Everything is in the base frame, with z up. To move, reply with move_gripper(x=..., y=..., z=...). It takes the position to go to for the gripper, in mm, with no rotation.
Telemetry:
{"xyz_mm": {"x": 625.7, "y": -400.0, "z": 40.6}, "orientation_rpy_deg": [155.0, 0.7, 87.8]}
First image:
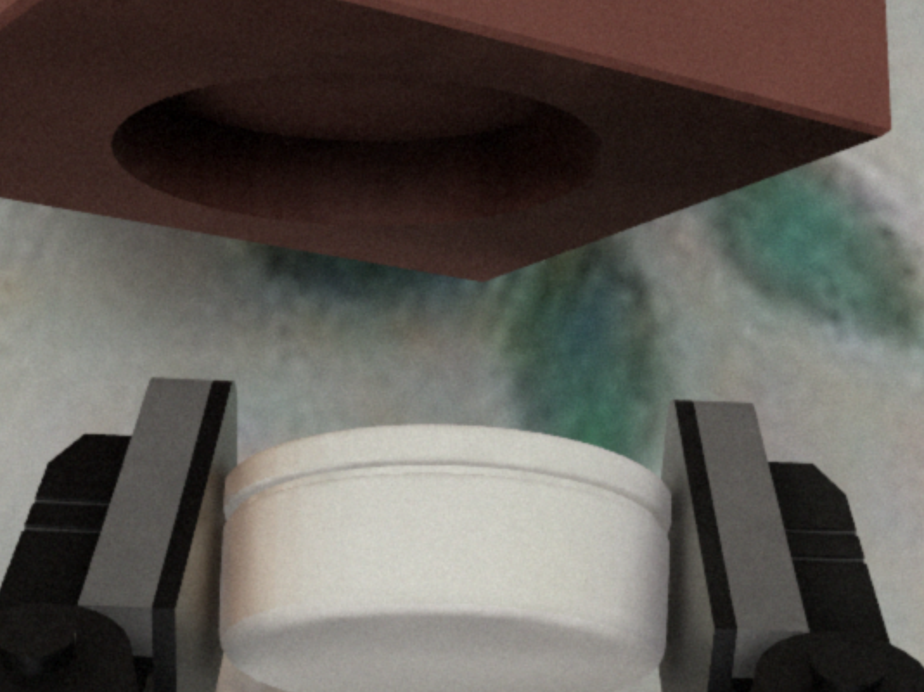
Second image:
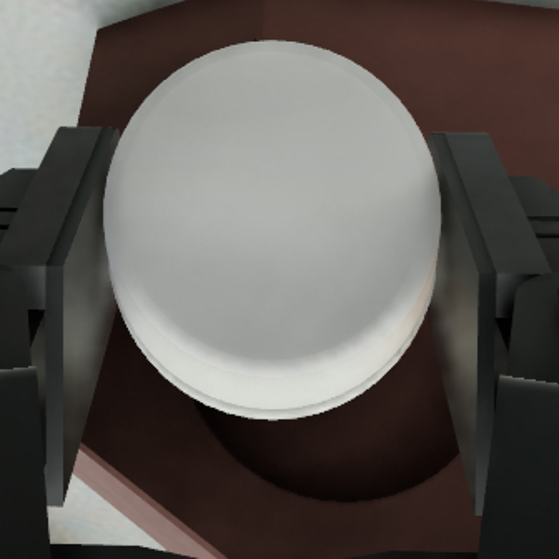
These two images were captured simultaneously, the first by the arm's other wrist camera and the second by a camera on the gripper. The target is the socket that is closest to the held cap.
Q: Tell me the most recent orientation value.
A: [155.0, 0.7, 87.8]

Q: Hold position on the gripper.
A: move_gripper(x=625.7, y=-400.0, z=40.6)
